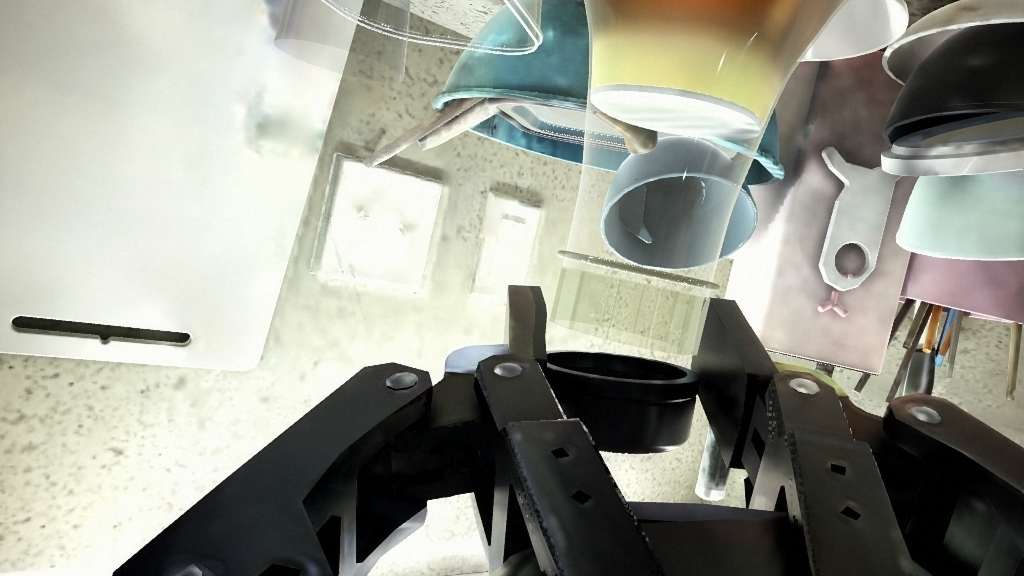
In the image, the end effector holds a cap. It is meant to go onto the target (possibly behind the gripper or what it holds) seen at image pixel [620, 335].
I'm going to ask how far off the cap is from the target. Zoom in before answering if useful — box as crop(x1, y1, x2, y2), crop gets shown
crop(480, 240, 740, 500)
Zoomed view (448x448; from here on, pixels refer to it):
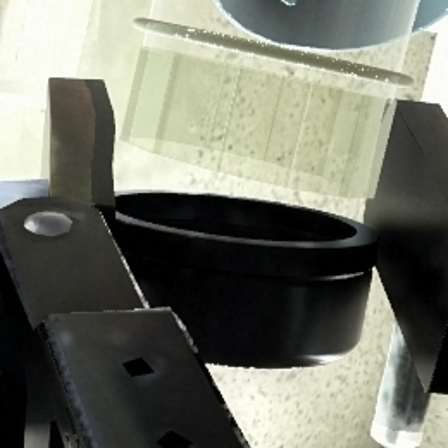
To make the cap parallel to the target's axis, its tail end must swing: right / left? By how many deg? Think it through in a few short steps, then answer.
Leading end at (230, 214)
10 mm back along its center line: (222, 287)
If it were straight, that would be at (213, 286)
The difference has a component of 9.0 px right
At about 7.48 px/mm, that's 9.0 / 7.48 = 1.2 mm
Its tail end leans asin(1.2 / 10) = 7° that way, so its leading end points left
Answer: Left, 7°
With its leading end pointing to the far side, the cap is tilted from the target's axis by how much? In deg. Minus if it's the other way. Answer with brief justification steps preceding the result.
Leading end at (230, 214)
10 mm back along its center line: (222, 287)
If it were straight, that would be at (213, 286)
The difference has a component of 0.4 px to the far side
At about 1.35 px/mm, that's 0.4 / 1.35 = 0.3 mm
Its tail end leans asin(0.3 / 10) = 2° that way, so its leading end points to the near side
Answer: -2
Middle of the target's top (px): (242, 165)
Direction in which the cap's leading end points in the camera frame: [0.10, -0.99, -0.06]
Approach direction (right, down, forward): [0.22, -0.97, -0.05]
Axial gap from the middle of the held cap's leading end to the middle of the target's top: 6.9 mm
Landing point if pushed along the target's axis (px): (242, 165)
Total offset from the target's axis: 0.3 mm
